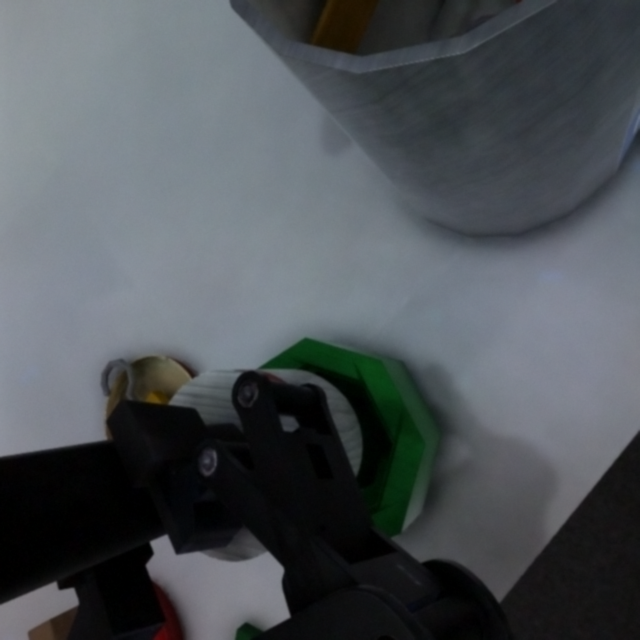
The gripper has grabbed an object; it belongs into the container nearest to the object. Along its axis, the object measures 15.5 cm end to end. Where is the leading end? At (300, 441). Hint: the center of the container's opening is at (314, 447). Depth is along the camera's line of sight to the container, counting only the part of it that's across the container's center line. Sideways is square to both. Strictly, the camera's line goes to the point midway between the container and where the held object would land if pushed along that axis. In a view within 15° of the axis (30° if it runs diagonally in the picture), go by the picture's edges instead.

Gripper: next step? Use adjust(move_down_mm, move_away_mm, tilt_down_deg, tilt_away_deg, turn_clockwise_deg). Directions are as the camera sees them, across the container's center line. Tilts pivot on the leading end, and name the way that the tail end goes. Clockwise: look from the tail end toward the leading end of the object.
adjust(3.7, -3.0, 0, 0, 0)

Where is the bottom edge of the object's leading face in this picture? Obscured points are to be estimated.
(319, 510)

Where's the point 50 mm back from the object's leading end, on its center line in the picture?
(212, 465)

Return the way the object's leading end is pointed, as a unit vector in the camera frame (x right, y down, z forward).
[0.44, 0.09, 0.89]

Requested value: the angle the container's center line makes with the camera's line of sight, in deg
28 deg

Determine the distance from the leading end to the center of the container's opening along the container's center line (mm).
4 mm

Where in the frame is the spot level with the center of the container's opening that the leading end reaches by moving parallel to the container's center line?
(305, 439)
